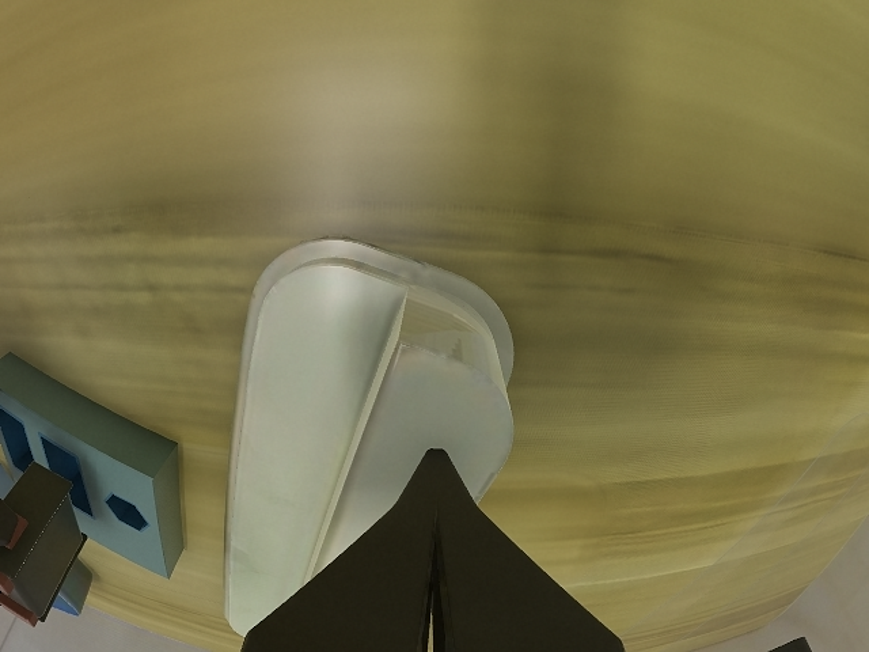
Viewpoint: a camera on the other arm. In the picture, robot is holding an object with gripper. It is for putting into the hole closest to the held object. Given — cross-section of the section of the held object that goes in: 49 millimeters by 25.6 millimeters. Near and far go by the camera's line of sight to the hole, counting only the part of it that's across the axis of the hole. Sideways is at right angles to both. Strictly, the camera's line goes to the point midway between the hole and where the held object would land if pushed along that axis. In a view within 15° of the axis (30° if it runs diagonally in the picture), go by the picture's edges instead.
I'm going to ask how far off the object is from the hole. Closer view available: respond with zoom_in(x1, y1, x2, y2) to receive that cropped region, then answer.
zoom_in(0, 360, 200, 560)
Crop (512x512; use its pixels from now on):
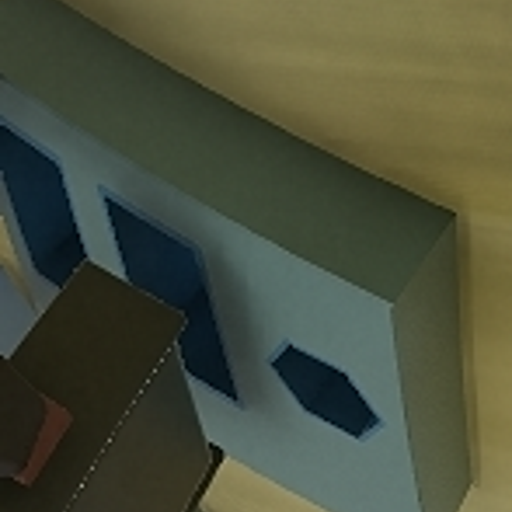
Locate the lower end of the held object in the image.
(160, 359)
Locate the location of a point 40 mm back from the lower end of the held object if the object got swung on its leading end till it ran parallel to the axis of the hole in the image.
(54, 504)
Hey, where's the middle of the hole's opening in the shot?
(171, 306)
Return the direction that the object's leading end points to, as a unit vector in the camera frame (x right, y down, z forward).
[-0.06, -0.43, 0.90]
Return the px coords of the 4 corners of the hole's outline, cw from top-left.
(102, 193), (197, 252), (240, 403), (151, 350)
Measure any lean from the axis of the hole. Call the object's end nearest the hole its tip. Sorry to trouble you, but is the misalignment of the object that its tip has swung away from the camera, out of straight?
Yes
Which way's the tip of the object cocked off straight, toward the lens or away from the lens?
Away
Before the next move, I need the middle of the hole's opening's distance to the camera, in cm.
25.5 cm
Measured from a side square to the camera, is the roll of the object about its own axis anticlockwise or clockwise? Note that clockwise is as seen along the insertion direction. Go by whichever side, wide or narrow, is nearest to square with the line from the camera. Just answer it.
anticlockwise
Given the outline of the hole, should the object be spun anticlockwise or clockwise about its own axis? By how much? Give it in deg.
anticlockwise, 1°
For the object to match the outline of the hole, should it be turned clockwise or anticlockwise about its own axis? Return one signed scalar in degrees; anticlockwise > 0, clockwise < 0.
1
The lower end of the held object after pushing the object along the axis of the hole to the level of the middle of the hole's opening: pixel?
(191, 319)
